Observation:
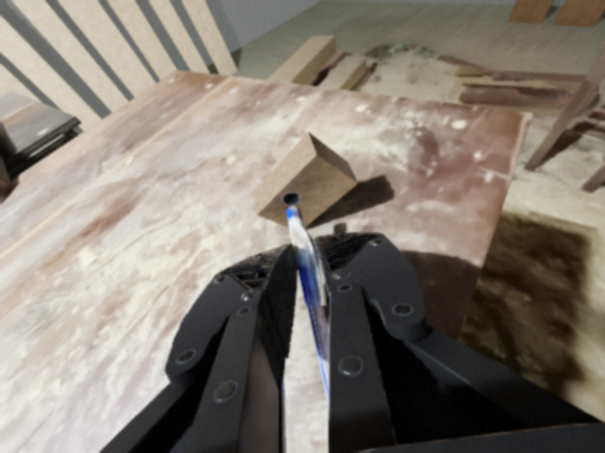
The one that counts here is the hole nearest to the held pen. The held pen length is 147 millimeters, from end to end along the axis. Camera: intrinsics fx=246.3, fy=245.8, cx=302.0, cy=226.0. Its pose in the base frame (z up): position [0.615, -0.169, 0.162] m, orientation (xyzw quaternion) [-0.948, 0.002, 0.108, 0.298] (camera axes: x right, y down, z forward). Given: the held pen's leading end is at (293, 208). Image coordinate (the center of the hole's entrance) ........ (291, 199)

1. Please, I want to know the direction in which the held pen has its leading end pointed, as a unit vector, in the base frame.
[-0.22, 0.96, 0.19]
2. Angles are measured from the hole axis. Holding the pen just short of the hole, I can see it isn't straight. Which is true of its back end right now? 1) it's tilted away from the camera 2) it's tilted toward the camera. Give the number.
1
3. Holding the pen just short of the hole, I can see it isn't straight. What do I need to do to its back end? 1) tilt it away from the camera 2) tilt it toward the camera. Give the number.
2
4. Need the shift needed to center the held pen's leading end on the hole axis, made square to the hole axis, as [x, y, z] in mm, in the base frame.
[0.3, 0.1, 1.7]
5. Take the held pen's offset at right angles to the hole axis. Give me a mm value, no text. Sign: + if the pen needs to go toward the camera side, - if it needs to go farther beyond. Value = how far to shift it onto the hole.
1.8
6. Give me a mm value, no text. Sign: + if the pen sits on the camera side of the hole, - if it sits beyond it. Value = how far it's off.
-1.8
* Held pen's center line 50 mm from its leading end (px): (309, 285)
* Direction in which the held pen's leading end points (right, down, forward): [-0.20, -0.88, 0.43]
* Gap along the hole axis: 6.1 mm
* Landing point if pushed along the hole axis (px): (291, 201)
